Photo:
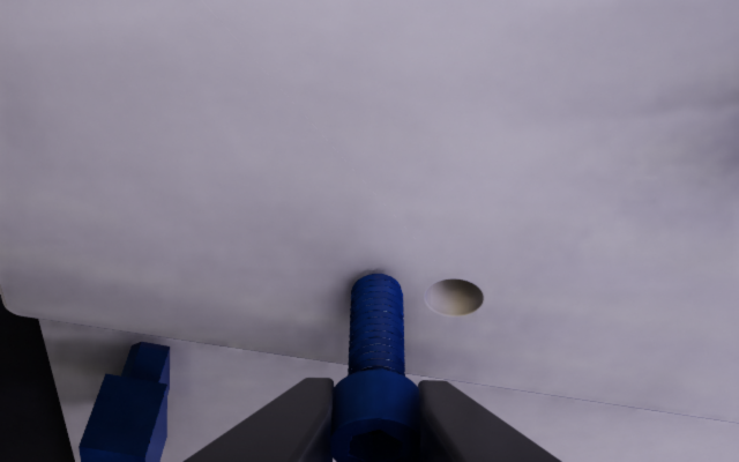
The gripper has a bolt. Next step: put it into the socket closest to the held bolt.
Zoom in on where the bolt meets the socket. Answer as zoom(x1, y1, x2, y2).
zoom(210, 72, 600, 462)
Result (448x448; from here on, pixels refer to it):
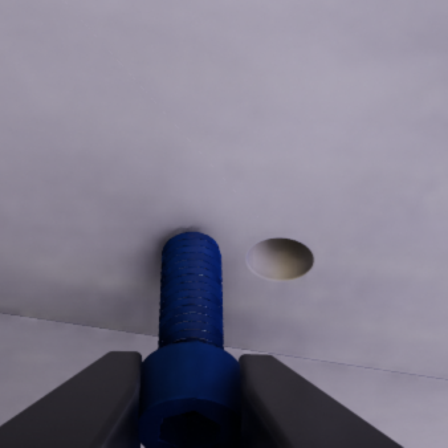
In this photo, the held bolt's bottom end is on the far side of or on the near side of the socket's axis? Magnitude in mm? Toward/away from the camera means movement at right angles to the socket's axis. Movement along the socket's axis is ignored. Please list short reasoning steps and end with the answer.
Leading end at x=191, y=253, socket at x=280, y=260
Gap along the axis ≈ 1.9 mm
Pushed straight in, it lands at x=192, y=242
Its miss has a component of 12.6 px to the near side
Scale that way ≈ 4.69 px/mm
Offset = 12.6 / 4.69 = 2.7 mm
Final answer: 2.7 mm to the near side
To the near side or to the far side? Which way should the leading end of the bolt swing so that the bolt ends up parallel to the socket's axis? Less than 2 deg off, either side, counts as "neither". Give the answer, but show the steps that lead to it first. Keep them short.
If it were straight, the bolt would be seen about 50° from end-on
It's seen about 45° from end-on
Its back end leans 50 - 45 = 5° to the near side, so its leading end points to the far side
Final answer: near side
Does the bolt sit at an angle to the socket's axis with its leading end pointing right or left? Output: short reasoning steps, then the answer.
Leading end at x=191, y=253
20 mm back along its center line: x=190, y=371
If it were straight, that would be at x=178, y=380
The difference has a component of 11.7 px right
At about 8.32 px/mm, that's 11.7 / 8.32 = 1.4 mm
Its back end leans asin(1.4 / 20) = 4° that way, so its leading end points left
Final answer: left
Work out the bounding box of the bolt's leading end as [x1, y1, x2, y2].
[161, 231, 221, 274]
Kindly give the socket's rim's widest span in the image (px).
65
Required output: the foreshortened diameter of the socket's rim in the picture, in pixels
42
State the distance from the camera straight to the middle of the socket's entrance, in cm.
13.0 cm
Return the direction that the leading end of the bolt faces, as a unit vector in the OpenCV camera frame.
[0.01, -0.65, 0.76]
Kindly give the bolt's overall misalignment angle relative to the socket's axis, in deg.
7
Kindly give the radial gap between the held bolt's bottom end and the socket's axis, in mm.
12.4
